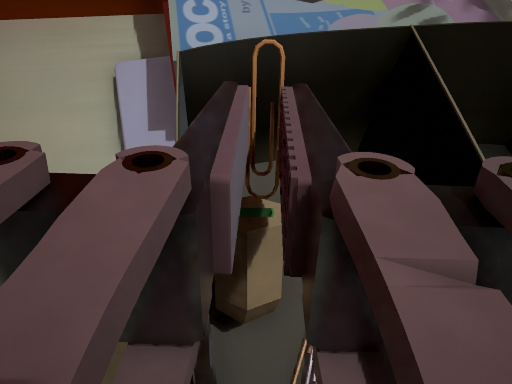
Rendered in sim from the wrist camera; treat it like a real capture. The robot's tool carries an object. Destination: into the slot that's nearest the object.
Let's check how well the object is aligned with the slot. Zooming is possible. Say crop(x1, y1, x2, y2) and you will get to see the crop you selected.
crop(170, 60, 370, 260)
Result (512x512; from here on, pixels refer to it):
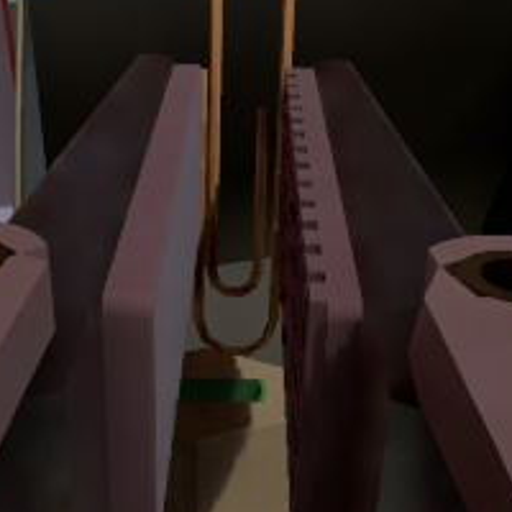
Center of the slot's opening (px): x=202, y=389
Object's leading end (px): x=234, y=355
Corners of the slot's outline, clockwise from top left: x=144, y=377, x=261, y=379, x=262, y=401, x=140, y=399
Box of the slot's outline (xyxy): [140, 377, 262, 401]
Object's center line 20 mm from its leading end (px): x=239, y=199
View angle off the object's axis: 65 degrees
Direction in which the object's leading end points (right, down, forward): [-0.02, 0.91, 0.41]
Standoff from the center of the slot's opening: 6.3 mm
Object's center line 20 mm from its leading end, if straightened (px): x=237, y=199
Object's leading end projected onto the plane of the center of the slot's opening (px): x=234, y=400
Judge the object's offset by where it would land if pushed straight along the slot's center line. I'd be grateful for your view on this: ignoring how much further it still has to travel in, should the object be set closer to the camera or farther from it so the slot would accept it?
farther
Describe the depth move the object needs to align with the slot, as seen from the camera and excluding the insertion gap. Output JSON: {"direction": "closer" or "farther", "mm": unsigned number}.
{"direction": "farther", "mm": 3.0}
